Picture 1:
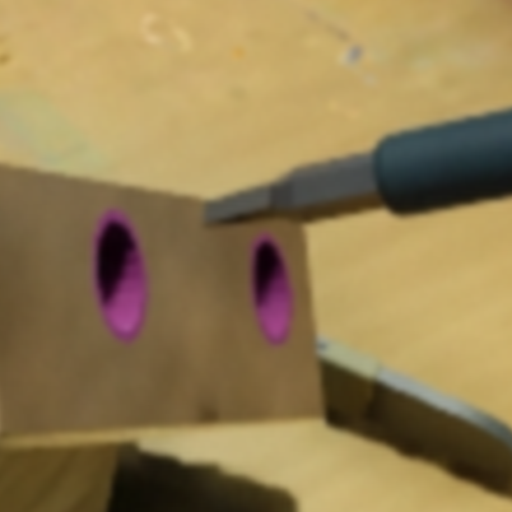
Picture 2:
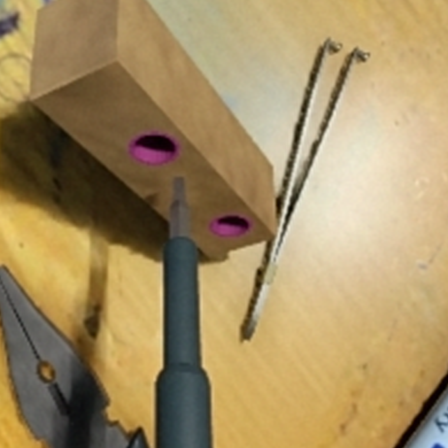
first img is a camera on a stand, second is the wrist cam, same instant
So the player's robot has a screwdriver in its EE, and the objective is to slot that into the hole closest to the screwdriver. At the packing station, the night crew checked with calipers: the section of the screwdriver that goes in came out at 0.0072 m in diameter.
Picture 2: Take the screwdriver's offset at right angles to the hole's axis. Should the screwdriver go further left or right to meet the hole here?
left
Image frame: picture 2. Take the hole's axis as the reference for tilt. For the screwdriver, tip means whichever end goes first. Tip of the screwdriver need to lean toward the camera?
Yes
